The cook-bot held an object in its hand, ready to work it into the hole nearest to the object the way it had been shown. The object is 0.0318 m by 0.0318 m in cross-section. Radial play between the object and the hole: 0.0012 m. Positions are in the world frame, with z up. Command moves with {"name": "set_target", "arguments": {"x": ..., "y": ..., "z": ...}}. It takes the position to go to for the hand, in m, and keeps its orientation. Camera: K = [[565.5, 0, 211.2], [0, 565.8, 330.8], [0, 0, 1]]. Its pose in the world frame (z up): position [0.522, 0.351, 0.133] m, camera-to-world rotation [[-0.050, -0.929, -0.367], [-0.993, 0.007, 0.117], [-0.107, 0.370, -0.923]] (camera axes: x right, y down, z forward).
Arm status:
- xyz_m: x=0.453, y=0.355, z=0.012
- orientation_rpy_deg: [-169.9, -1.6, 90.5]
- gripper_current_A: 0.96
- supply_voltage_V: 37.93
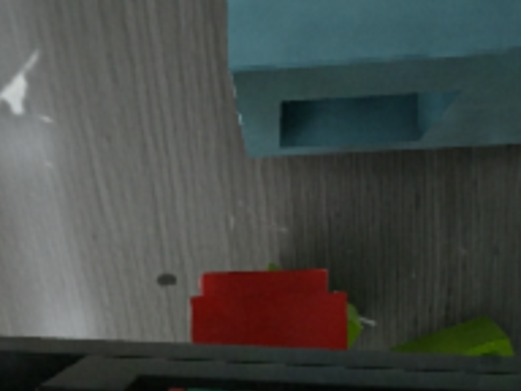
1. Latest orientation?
[-169.9, -1.6, 90.5]
